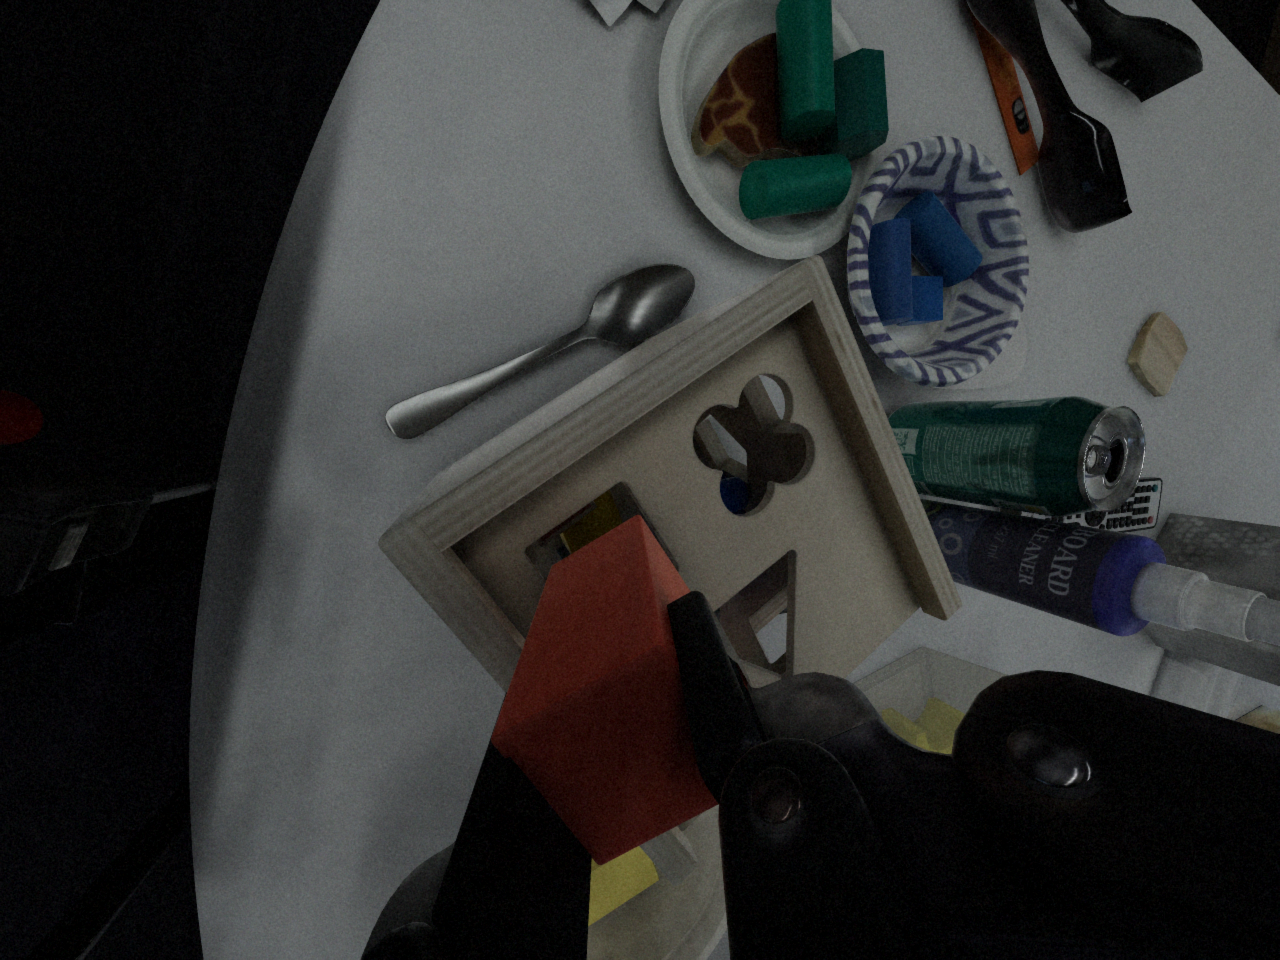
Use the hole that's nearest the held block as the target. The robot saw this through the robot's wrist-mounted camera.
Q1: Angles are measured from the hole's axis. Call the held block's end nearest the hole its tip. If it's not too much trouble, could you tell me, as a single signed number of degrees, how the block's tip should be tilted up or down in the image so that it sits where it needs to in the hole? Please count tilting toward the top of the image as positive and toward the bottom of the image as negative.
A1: -5.9°
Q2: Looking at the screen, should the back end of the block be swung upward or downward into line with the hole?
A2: upward
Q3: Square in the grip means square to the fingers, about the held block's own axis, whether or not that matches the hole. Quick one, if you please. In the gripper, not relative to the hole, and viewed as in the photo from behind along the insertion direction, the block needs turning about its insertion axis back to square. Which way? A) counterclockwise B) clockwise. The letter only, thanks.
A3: B
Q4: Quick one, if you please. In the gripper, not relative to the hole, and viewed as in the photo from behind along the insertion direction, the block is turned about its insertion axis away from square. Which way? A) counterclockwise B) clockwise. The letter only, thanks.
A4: A
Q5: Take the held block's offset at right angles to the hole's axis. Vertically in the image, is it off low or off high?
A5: Low
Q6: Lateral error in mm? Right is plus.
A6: 2 mm
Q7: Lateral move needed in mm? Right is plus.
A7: -2 mm
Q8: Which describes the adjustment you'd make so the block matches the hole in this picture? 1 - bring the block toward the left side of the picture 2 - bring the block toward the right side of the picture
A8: 1
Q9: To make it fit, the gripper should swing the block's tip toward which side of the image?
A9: Left
